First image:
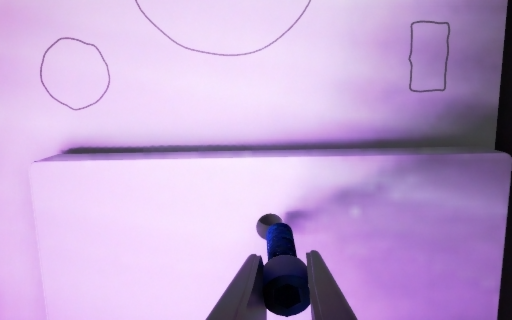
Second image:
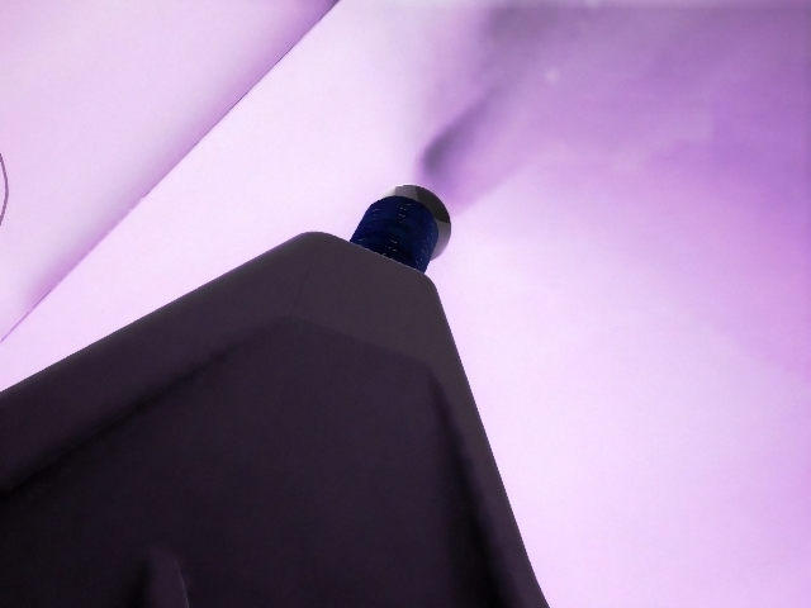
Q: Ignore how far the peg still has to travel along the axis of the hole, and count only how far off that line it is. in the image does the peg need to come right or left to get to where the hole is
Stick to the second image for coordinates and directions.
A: left

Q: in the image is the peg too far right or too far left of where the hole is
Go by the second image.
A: too far right

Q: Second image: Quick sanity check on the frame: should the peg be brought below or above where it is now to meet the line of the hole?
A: Below

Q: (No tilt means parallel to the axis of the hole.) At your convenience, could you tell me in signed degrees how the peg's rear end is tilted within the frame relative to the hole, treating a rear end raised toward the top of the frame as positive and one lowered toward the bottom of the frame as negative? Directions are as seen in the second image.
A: -7°

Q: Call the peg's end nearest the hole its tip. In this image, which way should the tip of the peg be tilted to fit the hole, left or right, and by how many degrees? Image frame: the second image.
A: Right, 8 degrees

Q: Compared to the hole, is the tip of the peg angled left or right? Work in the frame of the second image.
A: Left.
